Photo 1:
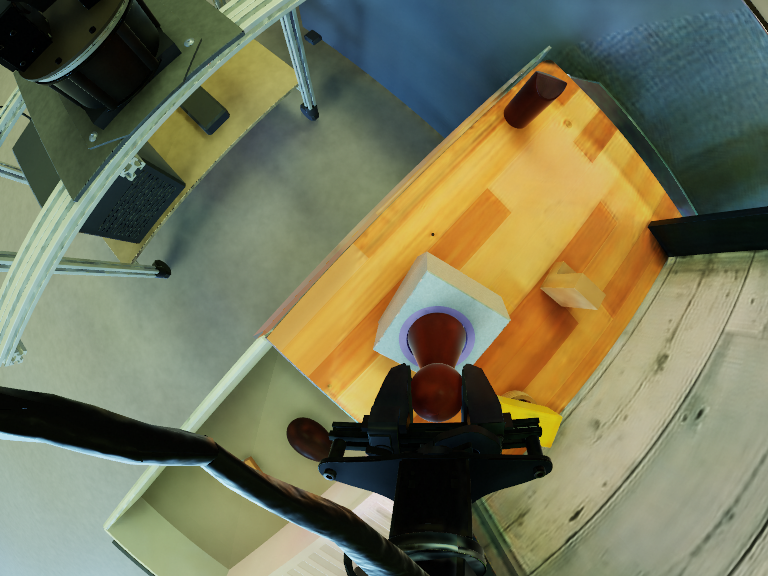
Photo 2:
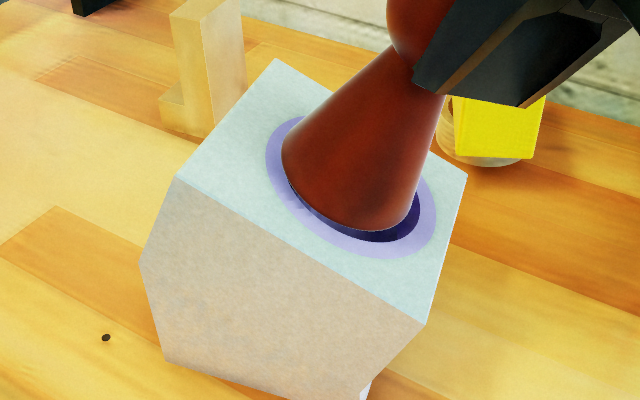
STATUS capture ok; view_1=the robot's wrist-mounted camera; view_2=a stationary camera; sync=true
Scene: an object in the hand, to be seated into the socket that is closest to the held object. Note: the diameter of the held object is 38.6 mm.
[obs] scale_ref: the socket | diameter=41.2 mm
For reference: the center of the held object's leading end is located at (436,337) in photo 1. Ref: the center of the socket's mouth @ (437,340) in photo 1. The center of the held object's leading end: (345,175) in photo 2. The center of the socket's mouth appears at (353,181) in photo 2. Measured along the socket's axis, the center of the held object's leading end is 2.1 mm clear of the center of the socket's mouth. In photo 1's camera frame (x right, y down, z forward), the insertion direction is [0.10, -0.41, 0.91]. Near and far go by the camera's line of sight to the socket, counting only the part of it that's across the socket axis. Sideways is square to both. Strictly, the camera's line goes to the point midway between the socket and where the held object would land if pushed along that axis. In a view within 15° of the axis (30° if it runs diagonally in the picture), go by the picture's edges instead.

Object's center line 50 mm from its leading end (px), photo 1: (437,385)
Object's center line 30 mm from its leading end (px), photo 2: (400,94)
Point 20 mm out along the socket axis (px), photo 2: (388,130)
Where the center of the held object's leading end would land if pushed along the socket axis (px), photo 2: (342,180)
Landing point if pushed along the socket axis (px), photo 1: (436,335)
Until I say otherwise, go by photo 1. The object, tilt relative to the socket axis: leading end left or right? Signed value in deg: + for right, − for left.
1
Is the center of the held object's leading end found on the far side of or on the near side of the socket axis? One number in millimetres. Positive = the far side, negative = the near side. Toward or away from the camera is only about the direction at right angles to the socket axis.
-4
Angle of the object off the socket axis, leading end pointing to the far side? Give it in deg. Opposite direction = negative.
0
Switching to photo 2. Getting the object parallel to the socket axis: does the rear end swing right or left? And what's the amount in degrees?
Left, 1°
